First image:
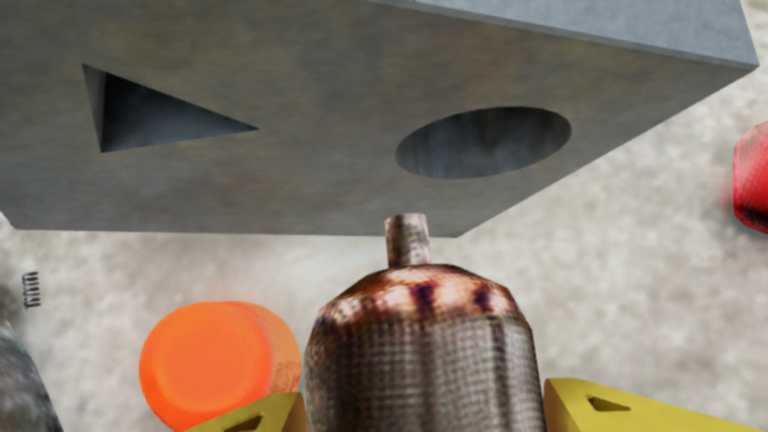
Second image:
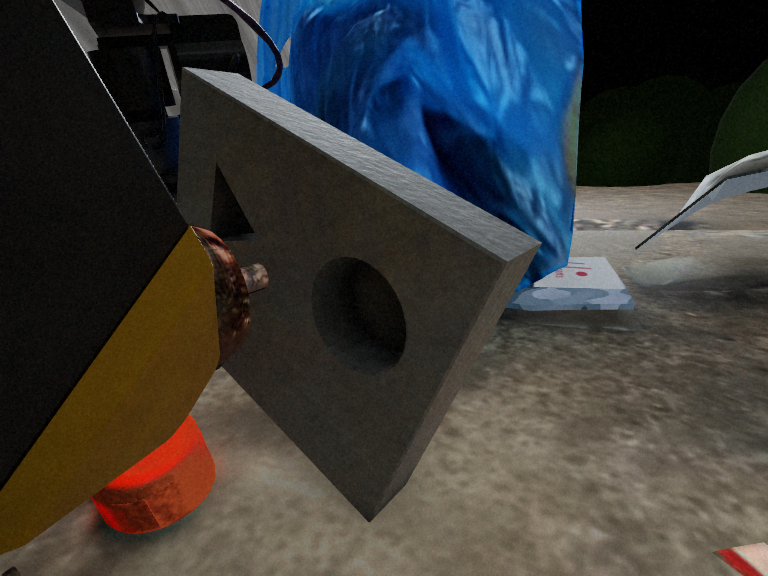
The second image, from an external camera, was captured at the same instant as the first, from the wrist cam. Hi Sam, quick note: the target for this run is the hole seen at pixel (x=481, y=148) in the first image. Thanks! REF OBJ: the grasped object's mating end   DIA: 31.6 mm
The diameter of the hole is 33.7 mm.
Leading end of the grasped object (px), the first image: (405, 219)
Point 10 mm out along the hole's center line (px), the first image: (488, 196)
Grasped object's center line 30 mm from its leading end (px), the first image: (421, 412)
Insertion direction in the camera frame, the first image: [-0.08, -0.95, 0.29]
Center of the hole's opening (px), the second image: (354, 317)
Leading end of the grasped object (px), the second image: (260, 276)
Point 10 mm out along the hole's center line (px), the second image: (328, 330)
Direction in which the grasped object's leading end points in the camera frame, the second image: [0.62, -0.27, 0.73]
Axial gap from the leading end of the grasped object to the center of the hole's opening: 17 mm
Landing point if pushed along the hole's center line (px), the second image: (309, 261)
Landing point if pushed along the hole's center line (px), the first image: (396, 125)

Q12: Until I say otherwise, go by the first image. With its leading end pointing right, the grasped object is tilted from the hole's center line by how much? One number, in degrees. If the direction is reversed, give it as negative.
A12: 1

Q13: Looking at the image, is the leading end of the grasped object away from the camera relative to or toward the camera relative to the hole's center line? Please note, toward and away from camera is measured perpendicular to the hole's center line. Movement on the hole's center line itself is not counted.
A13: Toward

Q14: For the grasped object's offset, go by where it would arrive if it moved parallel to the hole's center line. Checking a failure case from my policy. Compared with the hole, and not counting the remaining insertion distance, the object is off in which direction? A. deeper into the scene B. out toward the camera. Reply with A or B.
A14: B
